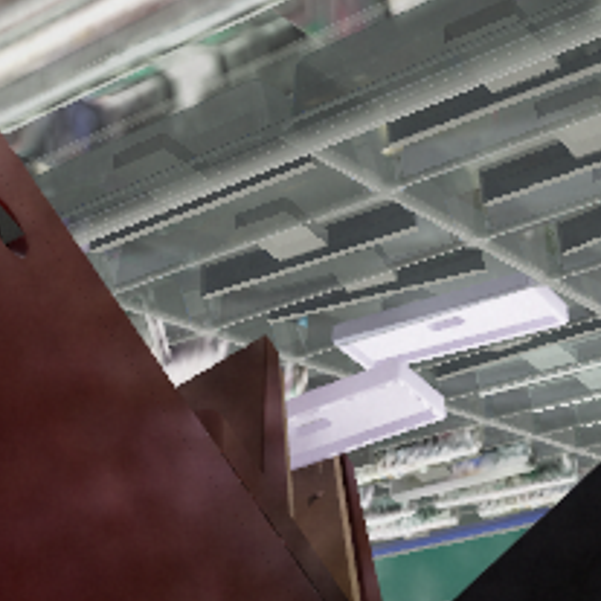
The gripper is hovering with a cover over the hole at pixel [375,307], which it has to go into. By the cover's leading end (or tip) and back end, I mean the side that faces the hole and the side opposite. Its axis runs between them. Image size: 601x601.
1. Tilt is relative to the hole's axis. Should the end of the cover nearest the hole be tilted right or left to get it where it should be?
left

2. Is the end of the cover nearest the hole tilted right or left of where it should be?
right

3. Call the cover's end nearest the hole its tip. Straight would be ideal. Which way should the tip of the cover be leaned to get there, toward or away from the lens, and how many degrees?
Toward the lens, 17°

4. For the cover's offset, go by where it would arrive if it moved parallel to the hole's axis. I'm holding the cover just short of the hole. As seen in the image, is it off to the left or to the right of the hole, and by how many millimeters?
To the left, 11.2 mm

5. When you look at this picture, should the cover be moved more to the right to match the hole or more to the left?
right

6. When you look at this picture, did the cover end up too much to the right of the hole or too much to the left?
left
